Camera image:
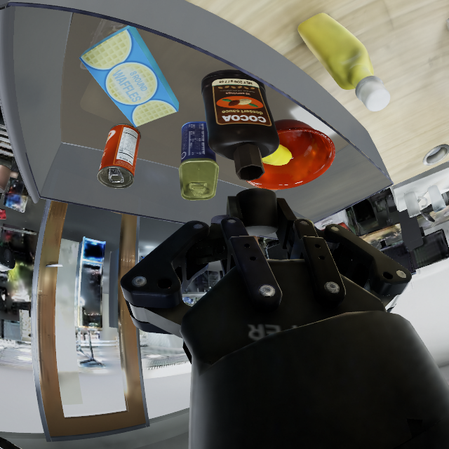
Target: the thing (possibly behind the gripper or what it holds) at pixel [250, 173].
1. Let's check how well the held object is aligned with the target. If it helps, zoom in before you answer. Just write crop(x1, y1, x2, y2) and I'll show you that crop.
crop(170, 120, 320, 270)
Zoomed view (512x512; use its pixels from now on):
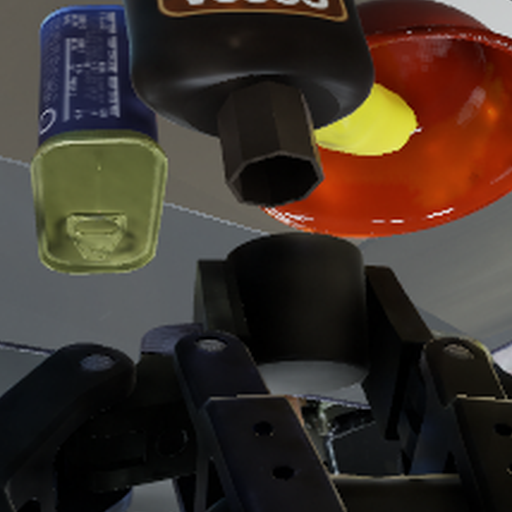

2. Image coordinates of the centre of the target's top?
x=276, y=181

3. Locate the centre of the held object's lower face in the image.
x=293, y=261

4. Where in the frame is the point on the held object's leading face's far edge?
x=298, y=286

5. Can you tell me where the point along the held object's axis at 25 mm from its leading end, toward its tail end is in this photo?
x=297, y=372

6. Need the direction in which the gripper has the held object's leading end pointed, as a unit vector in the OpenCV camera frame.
[0.01, -0.96, 0.28]

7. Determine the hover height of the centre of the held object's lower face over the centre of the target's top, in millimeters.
32 mm

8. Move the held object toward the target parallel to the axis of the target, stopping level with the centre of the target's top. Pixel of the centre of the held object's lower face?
x=272, y=143

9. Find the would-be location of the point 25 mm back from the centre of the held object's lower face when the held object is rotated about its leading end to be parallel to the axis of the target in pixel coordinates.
x=311, y=368

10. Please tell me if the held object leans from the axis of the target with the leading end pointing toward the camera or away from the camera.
Toward

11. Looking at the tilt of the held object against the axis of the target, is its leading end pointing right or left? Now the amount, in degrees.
Right, 7°

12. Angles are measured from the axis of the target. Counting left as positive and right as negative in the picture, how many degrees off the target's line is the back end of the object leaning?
7°

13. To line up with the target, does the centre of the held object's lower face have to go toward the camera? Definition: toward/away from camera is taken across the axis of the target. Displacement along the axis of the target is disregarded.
No

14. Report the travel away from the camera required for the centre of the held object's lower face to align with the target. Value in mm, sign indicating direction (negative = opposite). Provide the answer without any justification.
+16
